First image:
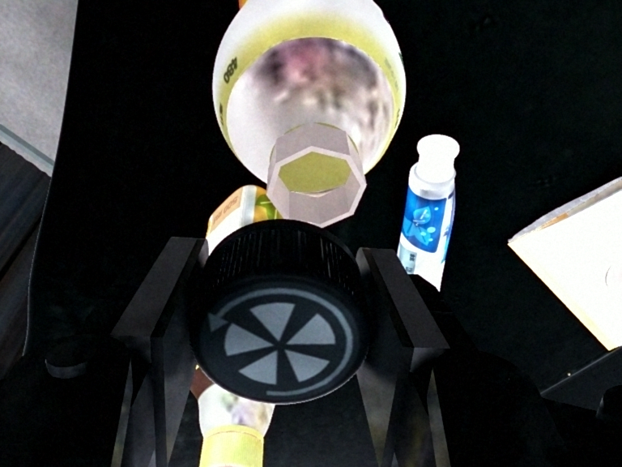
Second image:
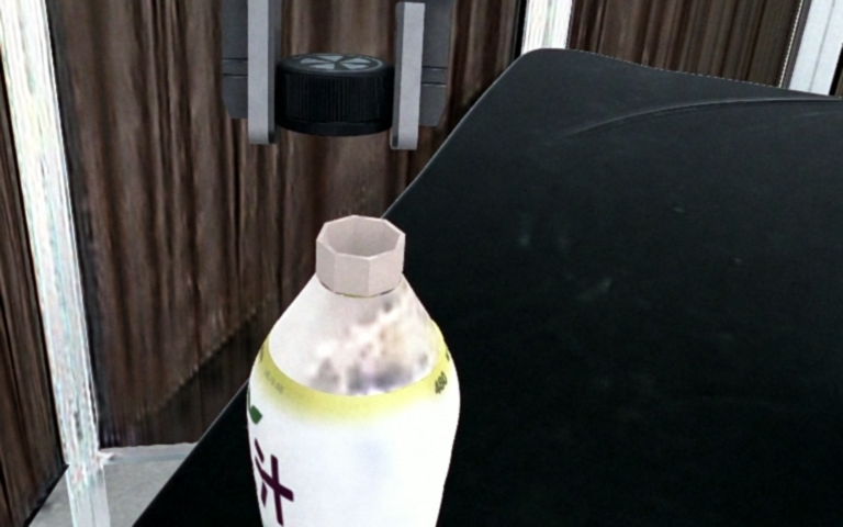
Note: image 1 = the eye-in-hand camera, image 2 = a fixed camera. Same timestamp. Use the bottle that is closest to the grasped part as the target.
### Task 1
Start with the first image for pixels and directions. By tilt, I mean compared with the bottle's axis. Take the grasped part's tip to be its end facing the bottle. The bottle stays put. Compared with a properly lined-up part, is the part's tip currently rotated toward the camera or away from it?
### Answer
The tip is rotated 10° away from the camera.
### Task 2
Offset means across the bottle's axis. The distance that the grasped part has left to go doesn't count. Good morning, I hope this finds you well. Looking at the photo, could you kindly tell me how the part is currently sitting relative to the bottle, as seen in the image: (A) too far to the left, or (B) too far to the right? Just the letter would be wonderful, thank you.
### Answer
A
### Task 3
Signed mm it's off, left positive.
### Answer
8.1 mm
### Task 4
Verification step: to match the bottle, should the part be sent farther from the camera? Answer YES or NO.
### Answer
YES
